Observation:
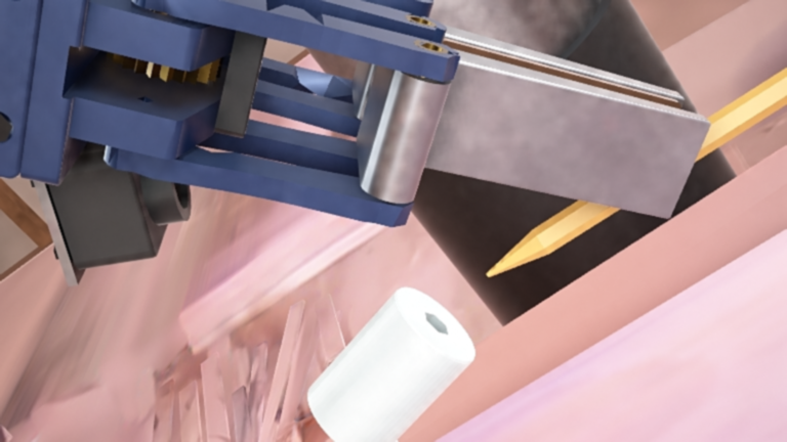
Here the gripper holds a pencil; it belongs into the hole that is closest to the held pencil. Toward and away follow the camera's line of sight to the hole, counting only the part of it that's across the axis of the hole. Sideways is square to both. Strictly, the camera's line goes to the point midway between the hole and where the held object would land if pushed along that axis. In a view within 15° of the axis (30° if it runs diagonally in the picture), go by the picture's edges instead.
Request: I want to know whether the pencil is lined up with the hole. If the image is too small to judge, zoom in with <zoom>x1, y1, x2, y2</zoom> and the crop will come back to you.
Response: <zoom>370, 140, 610, 380</zoom>
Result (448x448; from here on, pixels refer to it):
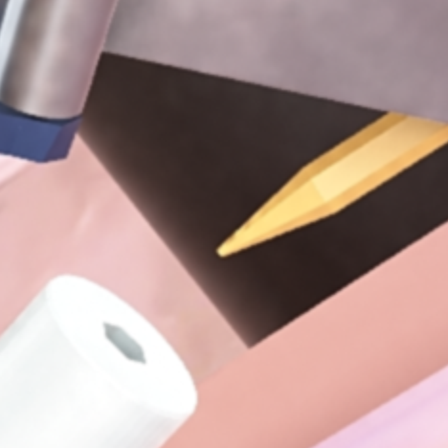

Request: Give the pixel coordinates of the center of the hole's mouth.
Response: x=124, y=342

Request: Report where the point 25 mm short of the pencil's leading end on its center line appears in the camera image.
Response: x=400, y=138

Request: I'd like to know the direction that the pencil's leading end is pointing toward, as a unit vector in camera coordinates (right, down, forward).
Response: [-0.82, 0.54, 0.20]

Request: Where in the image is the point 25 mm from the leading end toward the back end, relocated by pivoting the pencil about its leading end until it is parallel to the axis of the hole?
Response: x=363, y=99

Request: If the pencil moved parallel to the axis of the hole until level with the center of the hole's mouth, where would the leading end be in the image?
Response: x=125, y=354

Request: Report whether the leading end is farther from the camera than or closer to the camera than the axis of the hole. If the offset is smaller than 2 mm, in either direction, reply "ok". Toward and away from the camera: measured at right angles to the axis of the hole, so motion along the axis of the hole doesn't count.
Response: closer

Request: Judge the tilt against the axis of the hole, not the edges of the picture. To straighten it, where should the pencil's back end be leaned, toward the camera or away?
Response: It should be leaned toward the camera.

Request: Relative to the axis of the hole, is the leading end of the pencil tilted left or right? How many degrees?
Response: left, 14°

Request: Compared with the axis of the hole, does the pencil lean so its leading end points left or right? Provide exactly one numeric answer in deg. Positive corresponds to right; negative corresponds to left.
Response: -14
